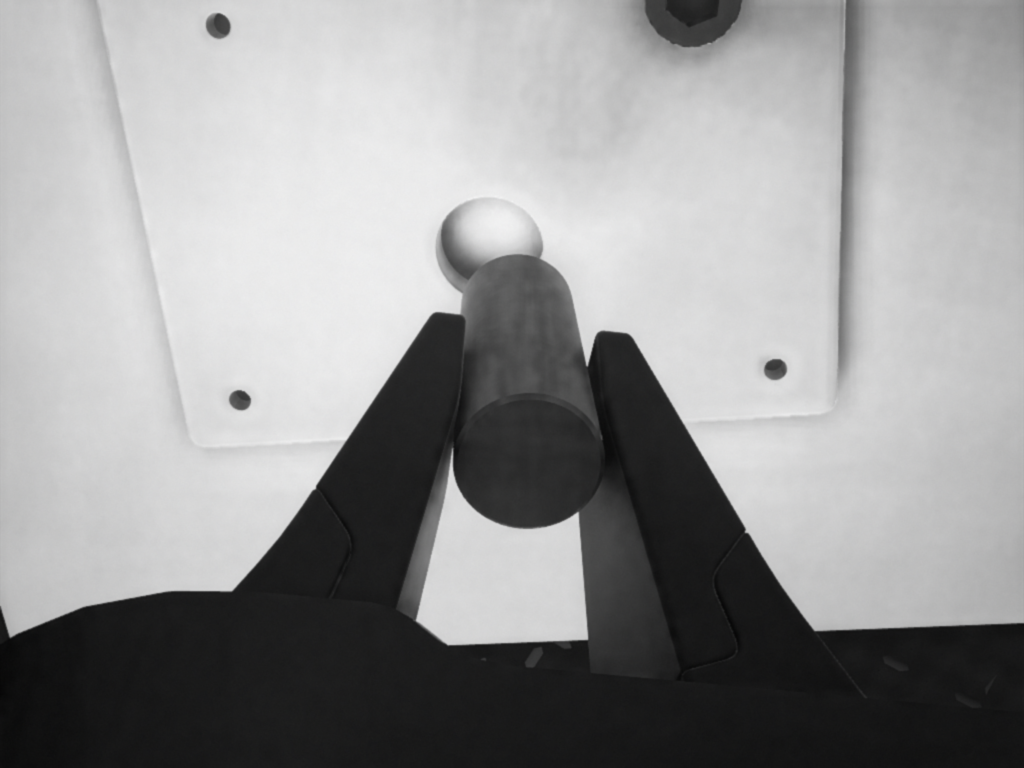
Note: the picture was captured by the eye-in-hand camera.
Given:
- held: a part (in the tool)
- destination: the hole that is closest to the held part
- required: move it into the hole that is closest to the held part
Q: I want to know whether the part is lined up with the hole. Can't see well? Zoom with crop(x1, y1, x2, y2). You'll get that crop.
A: crop(330, 150, 780, 600)
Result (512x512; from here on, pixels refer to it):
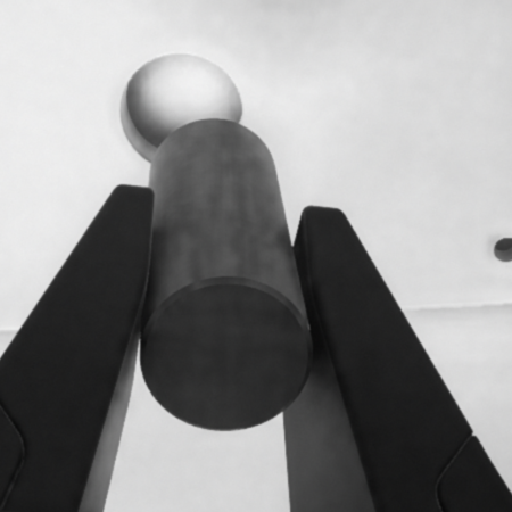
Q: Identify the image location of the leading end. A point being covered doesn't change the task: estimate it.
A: (212, 178)
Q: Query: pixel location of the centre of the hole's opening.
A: (181, 113)
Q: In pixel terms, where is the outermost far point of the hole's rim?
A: (169, 170)
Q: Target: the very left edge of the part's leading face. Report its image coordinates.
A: (149, 167)
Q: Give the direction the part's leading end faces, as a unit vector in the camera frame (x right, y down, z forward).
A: [-0.02, -0.40, 0.92]
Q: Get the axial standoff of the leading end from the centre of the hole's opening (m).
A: 0.022 m
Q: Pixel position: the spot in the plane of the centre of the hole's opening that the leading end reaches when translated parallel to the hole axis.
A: (220, 128)
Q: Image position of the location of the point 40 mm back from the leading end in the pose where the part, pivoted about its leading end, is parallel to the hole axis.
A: (191, 312)
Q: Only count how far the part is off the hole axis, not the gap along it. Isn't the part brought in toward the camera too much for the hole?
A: No
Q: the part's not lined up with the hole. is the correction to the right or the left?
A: to the left
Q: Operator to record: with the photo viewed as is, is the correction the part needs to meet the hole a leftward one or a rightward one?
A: Leftward
